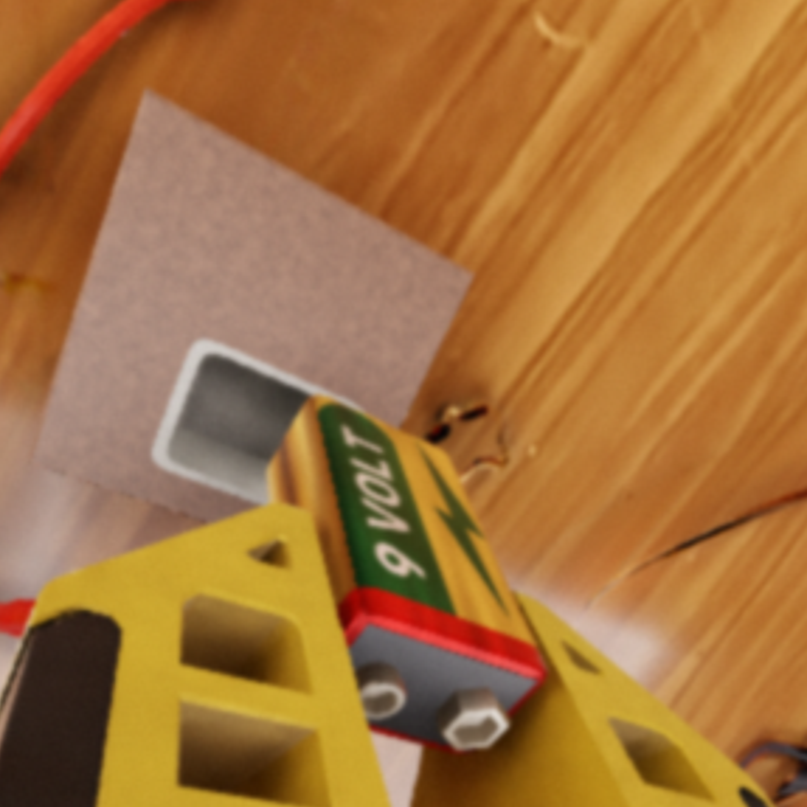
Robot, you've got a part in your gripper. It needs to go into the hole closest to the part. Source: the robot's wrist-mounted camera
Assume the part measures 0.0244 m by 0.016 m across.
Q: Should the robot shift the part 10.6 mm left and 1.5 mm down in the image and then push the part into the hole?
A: Not yet. Swing the part's tail end 7° right and 13° up in the image, pivoting on its leading end. Then make that move, and guide it straight in.
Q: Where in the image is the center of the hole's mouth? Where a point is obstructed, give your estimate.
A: (261, 436)
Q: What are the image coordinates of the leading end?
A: (358, 465)
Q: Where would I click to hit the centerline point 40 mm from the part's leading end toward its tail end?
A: (412, 657)
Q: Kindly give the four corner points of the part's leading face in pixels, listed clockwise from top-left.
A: (311, 386), (454, 453), (397, 532), (260, 477)
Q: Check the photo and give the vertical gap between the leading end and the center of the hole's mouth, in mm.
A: 24.4 mm
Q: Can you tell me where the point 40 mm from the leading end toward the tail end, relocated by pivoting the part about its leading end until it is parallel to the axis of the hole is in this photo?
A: (465, 581)
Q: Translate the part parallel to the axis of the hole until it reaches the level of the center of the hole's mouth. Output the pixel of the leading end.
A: (319, 423)
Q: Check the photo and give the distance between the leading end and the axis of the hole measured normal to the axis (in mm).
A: 10.7 mm
